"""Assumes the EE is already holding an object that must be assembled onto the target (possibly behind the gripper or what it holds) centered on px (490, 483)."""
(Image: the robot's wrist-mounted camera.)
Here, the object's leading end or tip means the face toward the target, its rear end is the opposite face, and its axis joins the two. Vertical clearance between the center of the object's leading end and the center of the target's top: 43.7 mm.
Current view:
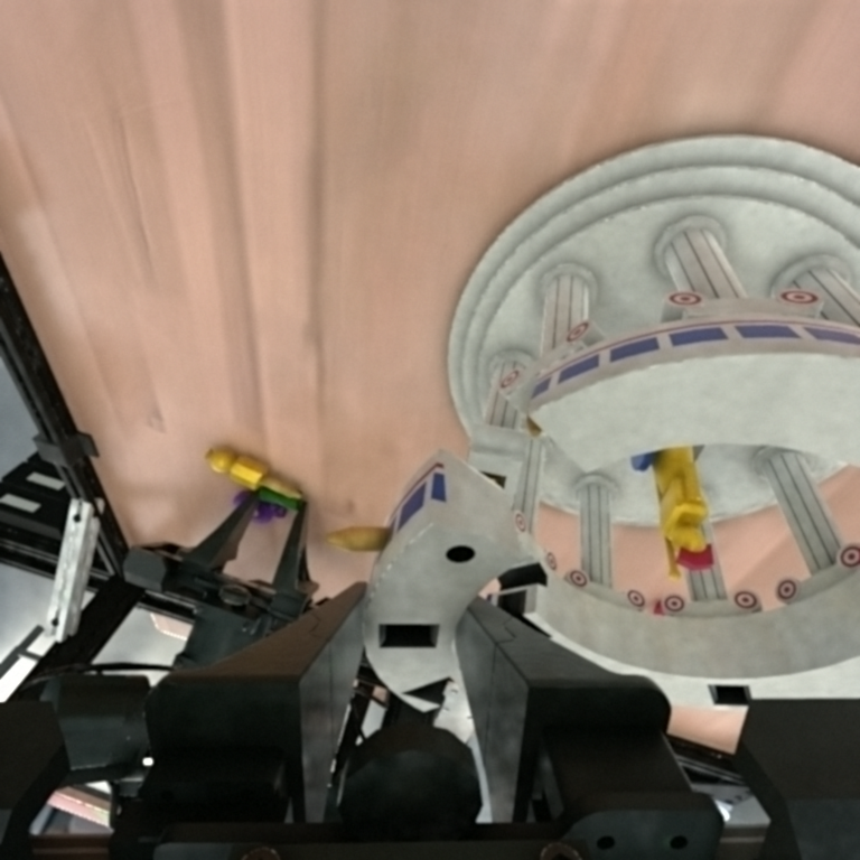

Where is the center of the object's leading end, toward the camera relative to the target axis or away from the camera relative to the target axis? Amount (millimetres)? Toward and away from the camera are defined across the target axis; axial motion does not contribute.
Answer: away, 2.2 mm
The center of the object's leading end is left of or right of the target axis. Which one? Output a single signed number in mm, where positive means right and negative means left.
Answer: -14.3
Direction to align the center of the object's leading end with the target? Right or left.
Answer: right
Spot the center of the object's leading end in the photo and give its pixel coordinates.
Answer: (432, 563)
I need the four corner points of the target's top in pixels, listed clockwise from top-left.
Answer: (467, 449), (524, 460), (511, 514), (460, 504)
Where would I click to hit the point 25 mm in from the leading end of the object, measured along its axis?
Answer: (434, 630)
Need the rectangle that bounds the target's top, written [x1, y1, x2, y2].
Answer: [460, 449, 524, 514]
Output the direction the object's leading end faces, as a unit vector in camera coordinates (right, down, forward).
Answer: [-0.03, -0.64, 0.77]
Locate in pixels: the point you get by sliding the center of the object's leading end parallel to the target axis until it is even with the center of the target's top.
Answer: (456, 478)
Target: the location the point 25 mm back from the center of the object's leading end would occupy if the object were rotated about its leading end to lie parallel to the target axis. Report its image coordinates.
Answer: (413, 627)
